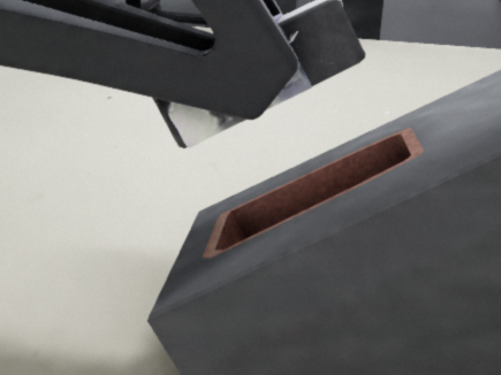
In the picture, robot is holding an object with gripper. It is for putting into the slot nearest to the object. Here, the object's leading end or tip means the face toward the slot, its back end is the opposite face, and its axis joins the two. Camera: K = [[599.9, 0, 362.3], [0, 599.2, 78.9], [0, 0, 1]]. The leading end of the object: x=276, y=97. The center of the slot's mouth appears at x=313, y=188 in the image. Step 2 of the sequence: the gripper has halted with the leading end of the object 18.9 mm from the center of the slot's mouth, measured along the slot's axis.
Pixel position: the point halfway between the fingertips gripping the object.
x=281, y=82

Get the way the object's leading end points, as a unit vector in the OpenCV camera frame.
[0.42, 0.88, 0.21]

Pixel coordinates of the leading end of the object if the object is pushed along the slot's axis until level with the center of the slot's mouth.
x=317, y=175

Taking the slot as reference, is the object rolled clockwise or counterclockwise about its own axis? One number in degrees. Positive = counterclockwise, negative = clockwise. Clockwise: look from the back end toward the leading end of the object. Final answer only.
1

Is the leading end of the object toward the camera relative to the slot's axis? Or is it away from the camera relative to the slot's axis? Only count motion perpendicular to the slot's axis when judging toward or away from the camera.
Away

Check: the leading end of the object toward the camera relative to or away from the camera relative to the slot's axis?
Away

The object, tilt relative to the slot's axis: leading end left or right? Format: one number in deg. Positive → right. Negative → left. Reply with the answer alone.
0

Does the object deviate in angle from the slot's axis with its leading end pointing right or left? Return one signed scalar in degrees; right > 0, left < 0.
0

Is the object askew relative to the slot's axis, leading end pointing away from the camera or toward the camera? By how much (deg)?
0°

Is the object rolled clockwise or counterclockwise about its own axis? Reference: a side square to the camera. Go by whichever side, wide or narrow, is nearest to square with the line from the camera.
Clockwise

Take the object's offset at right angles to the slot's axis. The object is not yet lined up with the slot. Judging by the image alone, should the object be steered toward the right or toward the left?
Toward the left

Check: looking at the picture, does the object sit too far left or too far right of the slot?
Too far right
